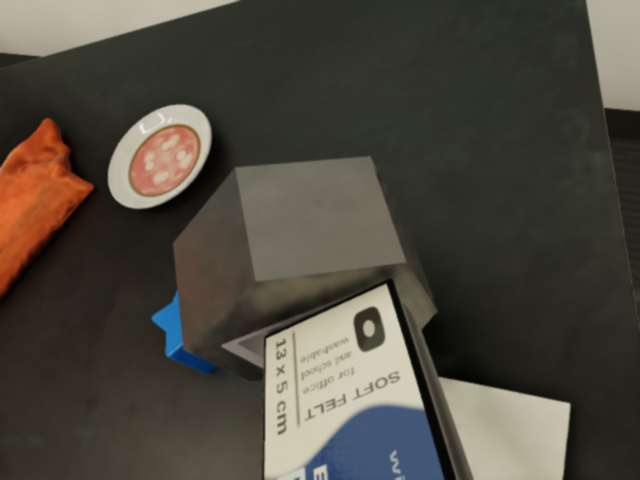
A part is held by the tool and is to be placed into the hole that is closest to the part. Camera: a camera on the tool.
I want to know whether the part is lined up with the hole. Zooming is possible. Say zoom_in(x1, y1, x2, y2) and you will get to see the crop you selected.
zoom_in(150, 110, 520, 480)
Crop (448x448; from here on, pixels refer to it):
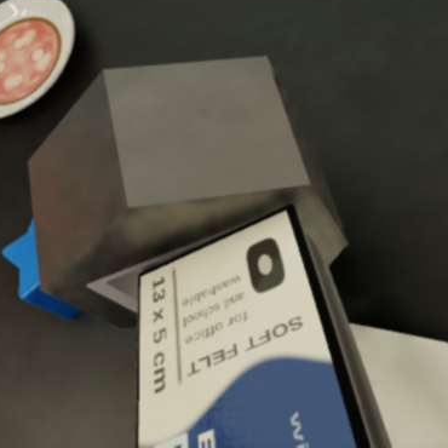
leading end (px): (234, 269)
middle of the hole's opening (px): (202, 267)
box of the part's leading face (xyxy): [136, 200, 329, 332]
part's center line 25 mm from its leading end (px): (244, 329)
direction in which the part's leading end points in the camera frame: [-0.08, -0.51, 0.86]
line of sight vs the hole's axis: 67 degrees
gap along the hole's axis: 8.6 mm
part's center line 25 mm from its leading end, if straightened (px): (254, 349)
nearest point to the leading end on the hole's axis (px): (208, 292)
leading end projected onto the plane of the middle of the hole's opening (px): (227, 244)

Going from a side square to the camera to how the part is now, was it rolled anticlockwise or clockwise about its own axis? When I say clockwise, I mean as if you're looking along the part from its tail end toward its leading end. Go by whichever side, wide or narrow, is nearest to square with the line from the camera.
anticlockwise

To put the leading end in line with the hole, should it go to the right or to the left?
left

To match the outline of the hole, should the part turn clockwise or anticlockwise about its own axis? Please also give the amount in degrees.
0 degrees

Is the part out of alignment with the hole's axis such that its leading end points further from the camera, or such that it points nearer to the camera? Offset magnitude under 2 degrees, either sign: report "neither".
further

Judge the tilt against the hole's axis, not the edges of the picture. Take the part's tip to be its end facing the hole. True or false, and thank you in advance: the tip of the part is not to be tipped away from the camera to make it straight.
True

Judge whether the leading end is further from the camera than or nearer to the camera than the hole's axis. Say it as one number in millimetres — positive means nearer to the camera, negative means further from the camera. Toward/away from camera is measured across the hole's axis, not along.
12.7
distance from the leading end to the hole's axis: 15.8 mm
